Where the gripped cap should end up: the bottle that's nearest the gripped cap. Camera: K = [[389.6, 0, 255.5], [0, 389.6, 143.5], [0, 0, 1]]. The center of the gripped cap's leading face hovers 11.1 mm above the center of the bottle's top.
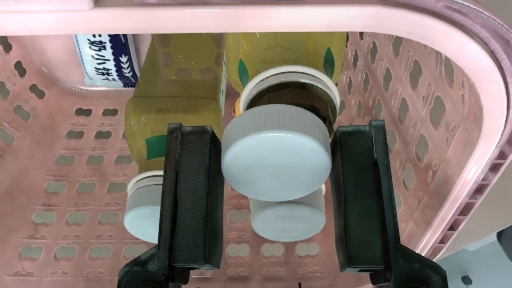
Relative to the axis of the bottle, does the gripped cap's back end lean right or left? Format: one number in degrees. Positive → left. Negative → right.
0
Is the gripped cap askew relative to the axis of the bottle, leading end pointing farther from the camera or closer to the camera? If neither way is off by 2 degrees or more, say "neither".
neither
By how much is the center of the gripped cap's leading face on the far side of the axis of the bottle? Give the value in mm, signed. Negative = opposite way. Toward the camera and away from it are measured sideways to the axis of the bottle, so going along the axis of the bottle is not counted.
-7
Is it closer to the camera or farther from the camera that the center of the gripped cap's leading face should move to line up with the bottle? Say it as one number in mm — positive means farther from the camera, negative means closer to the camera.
7
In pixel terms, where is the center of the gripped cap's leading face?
(275, 143)
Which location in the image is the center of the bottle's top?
(291, 133)
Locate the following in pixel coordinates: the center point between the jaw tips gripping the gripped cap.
(275, 128)
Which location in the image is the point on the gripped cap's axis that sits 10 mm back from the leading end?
(276, 165)
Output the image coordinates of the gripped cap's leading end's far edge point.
(278, 176)
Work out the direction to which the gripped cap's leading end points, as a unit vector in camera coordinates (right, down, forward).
[0.01, -0.73, 0.68]
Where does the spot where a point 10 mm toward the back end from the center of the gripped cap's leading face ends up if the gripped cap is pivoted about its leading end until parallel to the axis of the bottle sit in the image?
(276, 165)
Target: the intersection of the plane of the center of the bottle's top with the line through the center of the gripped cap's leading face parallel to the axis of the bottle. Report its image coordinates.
(274, 122)
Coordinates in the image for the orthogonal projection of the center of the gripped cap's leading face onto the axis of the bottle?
(293, 155)
